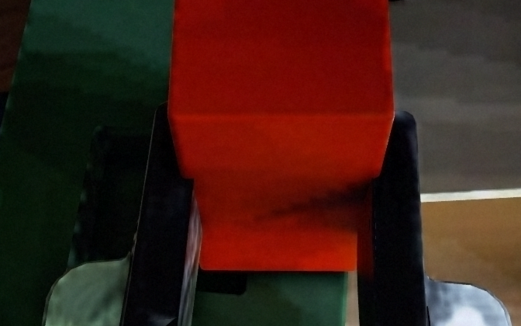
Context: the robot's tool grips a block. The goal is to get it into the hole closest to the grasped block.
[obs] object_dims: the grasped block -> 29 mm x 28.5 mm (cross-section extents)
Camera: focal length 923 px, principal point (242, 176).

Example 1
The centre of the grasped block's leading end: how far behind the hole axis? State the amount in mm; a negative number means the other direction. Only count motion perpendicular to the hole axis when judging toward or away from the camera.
-3.7
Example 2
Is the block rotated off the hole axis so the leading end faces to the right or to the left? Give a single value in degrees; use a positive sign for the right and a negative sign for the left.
0
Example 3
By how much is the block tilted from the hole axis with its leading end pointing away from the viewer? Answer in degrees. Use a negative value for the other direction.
1
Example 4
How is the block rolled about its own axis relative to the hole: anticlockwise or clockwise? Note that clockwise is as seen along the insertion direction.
anticlockwise
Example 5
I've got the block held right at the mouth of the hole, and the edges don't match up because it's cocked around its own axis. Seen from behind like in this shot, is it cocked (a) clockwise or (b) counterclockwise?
b
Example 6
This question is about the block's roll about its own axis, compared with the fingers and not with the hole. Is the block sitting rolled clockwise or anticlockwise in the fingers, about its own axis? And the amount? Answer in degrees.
anticlockwise, 3°
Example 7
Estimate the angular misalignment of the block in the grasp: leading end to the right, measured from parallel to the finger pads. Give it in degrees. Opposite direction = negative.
0
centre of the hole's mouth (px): (166, 205)
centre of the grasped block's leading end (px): (278, 201)
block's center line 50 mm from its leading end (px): (280, 61)
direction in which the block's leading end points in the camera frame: [0.03, 0.42, 0.91]
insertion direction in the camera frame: [0.04, 0.44, 0.90]
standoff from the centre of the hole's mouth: 3.0 mm
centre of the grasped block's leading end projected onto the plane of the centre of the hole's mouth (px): (278, 207)
